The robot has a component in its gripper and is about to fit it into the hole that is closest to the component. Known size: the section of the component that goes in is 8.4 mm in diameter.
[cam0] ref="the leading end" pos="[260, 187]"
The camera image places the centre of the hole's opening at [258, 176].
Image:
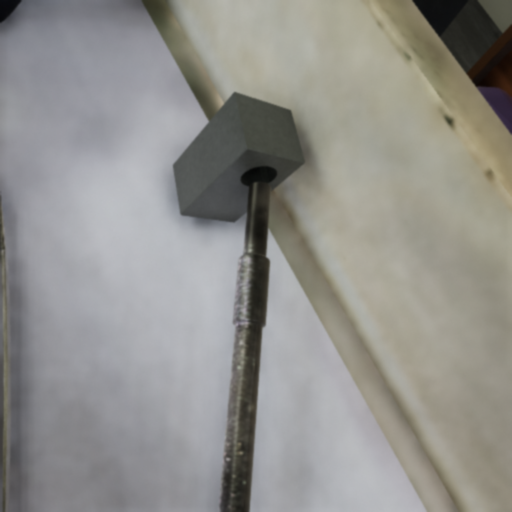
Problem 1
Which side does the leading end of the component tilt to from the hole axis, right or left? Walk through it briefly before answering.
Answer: Leading end at [260, 187]
50 mm back along its center line: [249, 314]
If it were straight, that would be at [288, 312]
The difference has a component of 38.3 px left
At about 2.93 px/mm, that's 38.3 / 2.93 = 13.1 mm
Its rear end leans asin(13.1 / 50) = 15° that way, so its leading end points right
=> Right

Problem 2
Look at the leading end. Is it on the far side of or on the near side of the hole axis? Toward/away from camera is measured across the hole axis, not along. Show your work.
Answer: Leading end at [260, 187], hole at [258, 176]
Gap along the axis ≈ 3.0 mm
Pushed straight in, it lands at [258, 180]
Its miss has a component of 3.7 px to the far side
Scale that way ≈ 1.34 px/mm
Offset = 3.7 / 1.34 = 2.8 mm
=> Far side

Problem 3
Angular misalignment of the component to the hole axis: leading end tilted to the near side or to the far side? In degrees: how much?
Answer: Far side, 3 degrees
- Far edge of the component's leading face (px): [261, 192]
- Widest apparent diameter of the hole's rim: 37 px
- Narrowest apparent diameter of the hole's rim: 19 px
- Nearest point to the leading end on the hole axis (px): [260, 183]
